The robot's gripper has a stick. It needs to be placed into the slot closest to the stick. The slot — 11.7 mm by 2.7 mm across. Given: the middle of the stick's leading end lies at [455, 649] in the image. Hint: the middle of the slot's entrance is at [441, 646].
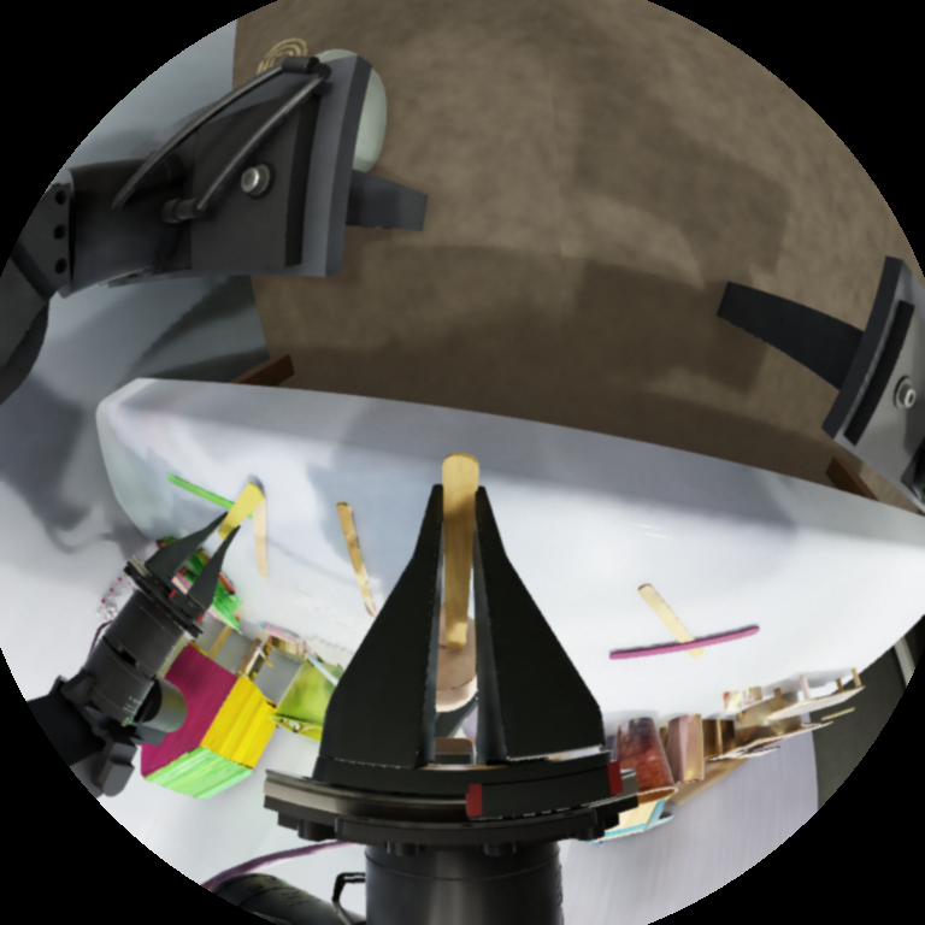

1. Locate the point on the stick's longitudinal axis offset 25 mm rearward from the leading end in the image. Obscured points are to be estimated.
[456, 632]
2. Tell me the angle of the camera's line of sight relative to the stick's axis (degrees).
23
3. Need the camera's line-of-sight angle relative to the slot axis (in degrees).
23
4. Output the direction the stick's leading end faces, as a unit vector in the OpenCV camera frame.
[-0.03, 0.81, 0.59]
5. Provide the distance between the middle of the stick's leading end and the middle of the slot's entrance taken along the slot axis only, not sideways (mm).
2
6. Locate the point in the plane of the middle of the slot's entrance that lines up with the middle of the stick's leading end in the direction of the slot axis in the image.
[455, 650]
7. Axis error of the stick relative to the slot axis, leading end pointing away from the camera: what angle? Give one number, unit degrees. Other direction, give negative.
0
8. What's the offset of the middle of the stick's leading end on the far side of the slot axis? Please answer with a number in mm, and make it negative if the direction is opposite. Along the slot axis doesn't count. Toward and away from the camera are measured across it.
-2
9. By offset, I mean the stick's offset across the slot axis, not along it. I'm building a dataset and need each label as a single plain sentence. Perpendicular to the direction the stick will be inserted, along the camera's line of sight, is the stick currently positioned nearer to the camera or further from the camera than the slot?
It is positioned nearer to the camera.
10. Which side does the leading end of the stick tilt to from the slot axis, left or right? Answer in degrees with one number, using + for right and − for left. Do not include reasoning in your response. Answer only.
1
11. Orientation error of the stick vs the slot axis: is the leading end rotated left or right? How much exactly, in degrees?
1 degree right
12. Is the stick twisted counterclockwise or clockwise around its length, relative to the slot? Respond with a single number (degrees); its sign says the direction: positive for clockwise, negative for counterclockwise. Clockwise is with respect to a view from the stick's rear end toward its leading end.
-5
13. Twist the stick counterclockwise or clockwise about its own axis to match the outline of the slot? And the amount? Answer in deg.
5 degrees clockwise
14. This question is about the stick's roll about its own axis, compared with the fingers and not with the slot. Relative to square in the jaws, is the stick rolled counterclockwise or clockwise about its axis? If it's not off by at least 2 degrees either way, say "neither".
clockwise
